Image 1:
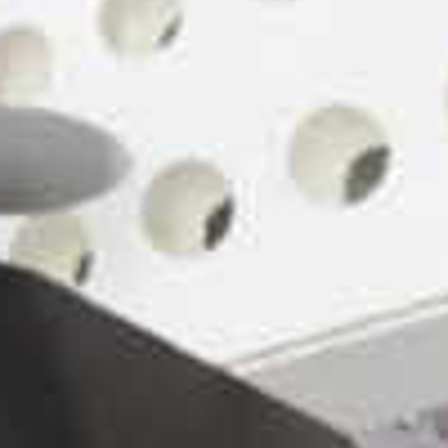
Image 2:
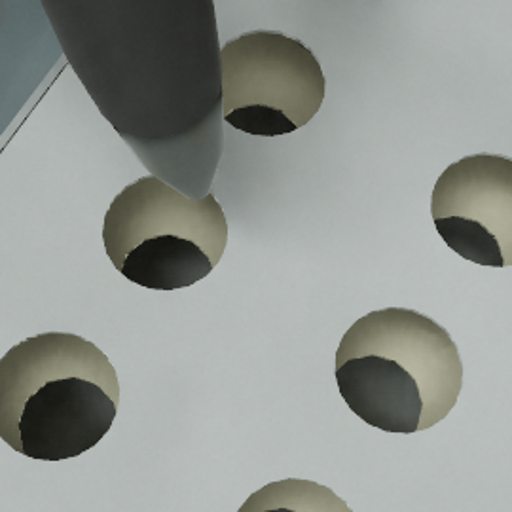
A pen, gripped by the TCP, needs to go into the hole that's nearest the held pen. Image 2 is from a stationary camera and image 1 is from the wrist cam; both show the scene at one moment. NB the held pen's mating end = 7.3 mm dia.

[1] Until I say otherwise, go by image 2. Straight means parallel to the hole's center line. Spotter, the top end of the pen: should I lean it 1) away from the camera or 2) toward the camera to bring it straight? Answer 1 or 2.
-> 2
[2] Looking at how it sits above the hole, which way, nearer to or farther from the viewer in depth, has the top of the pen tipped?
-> Away from the viewer
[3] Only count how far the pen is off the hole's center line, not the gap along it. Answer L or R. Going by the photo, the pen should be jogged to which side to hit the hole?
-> L
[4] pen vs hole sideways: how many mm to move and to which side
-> 2.9 mm, left
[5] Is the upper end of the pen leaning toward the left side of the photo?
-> Yes
